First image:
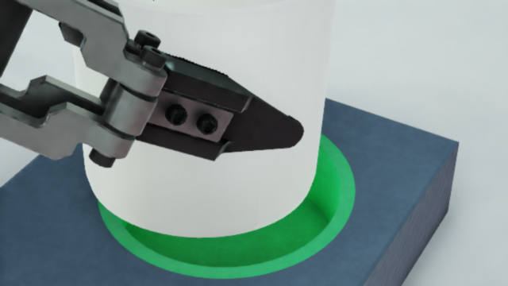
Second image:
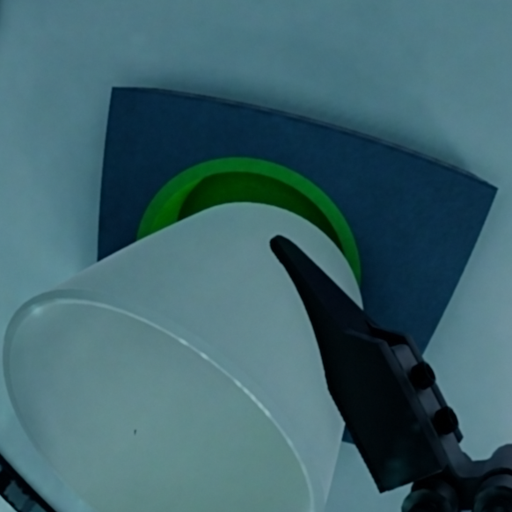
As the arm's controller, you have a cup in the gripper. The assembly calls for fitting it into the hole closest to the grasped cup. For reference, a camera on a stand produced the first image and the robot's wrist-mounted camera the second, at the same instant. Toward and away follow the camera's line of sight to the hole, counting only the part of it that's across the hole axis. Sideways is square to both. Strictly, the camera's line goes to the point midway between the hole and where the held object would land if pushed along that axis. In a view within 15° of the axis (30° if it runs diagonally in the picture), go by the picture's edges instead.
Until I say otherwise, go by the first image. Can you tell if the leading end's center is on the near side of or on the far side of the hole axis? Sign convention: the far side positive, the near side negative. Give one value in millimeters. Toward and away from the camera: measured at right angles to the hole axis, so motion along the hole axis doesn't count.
-6.1

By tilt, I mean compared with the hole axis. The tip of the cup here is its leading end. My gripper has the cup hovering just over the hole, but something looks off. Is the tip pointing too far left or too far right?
Too far left.

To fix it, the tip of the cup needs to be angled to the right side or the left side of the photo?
It needs to be angled to the right side.

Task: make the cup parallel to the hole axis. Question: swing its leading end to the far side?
yes

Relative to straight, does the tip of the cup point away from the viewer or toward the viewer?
toward
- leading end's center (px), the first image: [201, 171]
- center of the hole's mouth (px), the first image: [226, 184]
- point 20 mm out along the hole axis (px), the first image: [225, 139]
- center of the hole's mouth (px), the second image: [240, 276]
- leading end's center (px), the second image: [256, 306]
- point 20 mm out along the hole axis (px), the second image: [225, 299]
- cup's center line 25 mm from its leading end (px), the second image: [228, 342]
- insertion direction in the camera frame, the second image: [0.20, -0.50, 0.84]
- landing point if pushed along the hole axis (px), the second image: [263, 292]
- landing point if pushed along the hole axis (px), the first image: [202, 197]

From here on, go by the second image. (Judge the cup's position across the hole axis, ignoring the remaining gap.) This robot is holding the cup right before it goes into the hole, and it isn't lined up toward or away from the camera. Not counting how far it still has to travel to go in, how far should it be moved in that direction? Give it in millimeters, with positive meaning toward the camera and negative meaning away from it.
+1.2 mm

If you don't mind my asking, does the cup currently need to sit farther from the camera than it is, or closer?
closer
